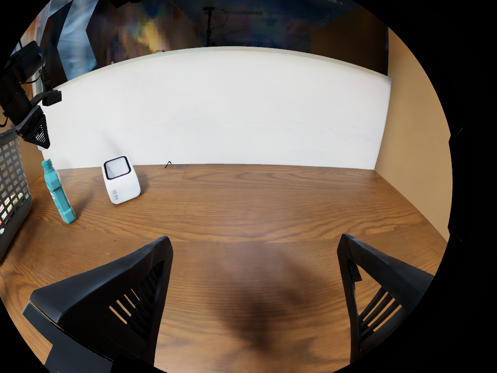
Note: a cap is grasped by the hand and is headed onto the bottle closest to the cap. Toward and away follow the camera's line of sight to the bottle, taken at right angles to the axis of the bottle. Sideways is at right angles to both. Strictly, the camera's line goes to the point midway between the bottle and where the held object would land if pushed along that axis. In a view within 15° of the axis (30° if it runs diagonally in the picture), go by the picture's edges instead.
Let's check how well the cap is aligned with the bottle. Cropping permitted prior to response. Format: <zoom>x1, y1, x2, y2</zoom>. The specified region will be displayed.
<zoom>0, 90, 100, 190</zoom>
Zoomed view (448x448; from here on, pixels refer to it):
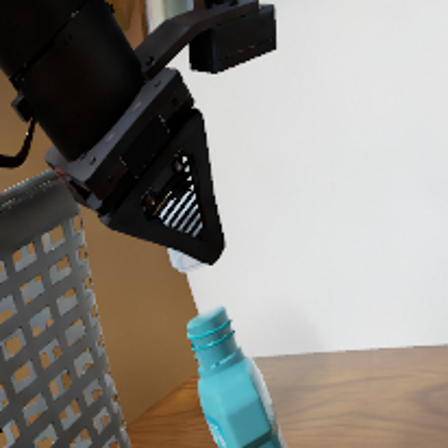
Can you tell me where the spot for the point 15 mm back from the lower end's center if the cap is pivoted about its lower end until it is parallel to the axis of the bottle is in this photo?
[192, 230]
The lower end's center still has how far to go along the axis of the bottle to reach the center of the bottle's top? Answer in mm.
30 mm
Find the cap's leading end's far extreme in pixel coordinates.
[197, 248]
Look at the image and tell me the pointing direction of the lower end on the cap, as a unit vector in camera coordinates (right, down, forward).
[-0.24, 0.76, 0.60]
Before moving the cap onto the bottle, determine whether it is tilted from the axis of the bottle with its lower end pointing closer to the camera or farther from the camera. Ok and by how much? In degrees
14.0° farther
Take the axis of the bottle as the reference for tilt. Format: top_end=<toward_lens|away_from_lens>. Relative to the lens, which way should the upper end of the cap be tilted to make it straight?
top_end=away_from_lens
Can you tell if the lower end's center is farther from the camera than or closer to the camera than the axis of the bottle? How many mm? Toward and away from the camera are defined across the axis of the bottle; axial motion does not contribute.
Hard to tell from this view: somewhere between 9 mm closer and 20 mm farther. A closer look or another angle would help.
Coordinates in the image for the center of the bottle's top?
[205, 315]
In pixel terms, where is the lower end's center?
[199, 257]
